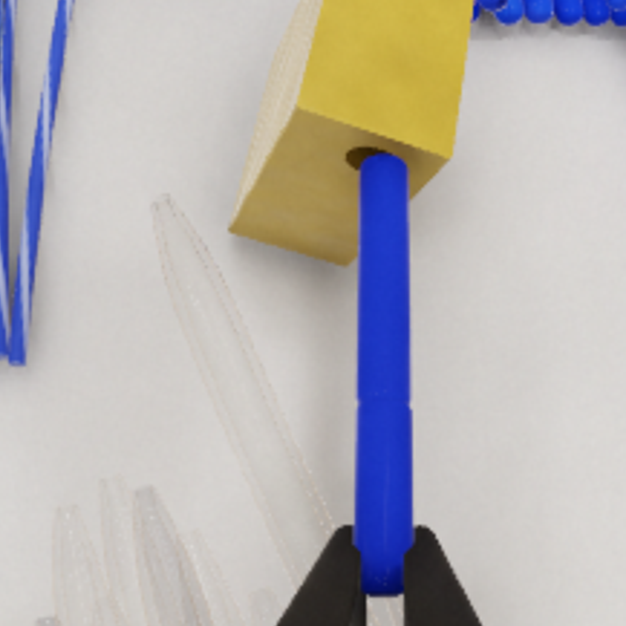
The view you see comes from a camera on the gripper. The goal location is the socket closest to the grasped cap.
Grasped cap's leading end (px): (383, 167)
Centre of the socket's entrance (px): (372, 161)
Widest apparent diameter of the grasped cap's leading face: 49 px
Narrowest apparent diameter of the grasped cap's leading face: 28 px
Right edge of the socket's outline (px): (399, 166)
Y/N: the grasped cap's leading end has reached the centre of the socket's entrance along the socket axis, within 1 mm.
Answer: Yes
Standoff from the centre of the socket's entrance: 0.6 mm
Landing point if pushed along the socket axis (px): (384, 163)
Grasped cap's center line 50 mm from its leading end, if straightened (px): (315, 542)
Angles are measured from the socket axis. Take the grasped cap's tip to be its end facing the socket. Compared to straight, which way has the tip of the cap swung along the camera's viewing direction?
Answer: Away from the camera
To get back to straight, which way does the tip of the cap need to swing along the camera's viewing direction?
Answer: Toward the camera
